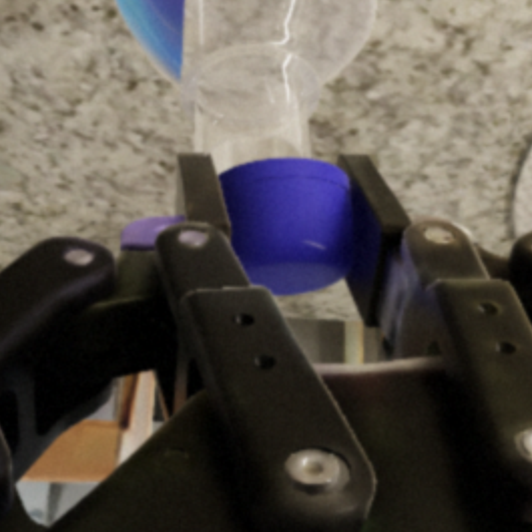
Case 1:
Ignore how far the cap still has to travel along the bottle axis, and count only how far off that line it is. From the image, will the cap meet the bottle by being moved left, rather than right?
Yes
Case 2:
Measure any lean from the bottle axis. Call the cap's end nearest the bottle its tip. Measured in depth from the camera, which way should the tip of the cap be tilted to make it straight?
Away from the camera
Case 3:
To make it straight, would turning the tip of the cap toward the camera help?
No
